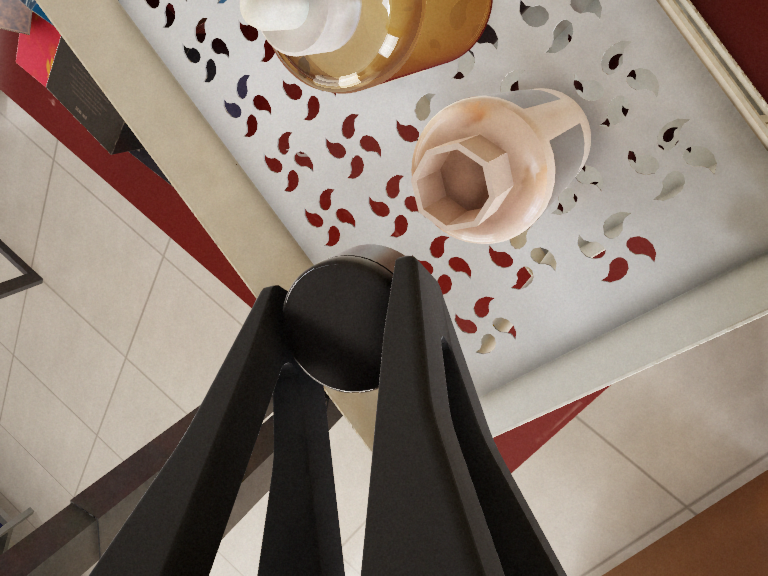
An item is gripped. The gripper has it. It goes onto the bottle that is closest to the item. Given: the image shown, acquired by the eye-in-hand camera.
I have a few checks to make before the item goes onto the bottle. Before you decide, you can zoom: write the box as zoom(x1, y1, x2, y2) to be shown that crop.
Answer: zoom(240, 40, 580, 380)
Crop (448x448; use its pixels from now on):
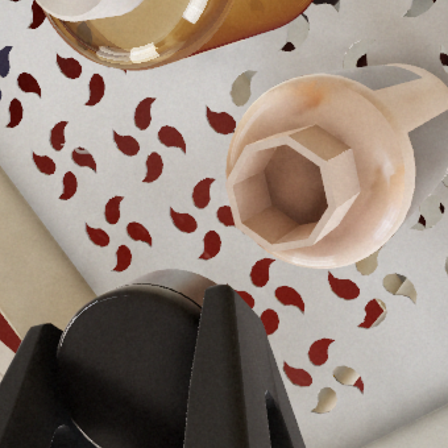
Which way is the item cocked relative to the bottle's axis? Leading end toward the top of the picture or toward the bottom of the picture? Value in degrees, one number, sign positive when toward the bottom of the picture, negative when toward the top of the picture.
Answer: 8
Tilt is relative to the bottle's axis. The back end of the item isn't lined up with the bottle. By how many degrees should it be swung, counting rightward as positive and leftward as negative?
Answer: -8°
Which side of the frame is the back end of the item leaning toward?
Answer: Right
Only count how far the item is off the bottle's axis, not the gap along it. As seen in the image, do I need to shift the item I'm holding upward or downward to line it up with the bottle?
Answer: upward
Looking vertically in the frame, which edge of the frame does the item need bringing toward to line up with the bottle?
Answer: The top edge
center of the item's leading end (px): [176, 348]
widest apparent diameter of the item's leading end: 161 px
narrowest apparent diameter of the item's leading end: 145 px
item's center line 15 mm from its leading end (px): [142, 376]
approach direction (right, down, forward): [0.44, -0.35, 0.83]
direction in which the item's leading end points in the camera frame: [0.32, -0.24, 0.92]
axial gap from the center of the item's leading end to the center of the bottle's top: 30 mm
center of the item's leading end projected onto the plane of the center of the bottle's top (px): [246, 291]
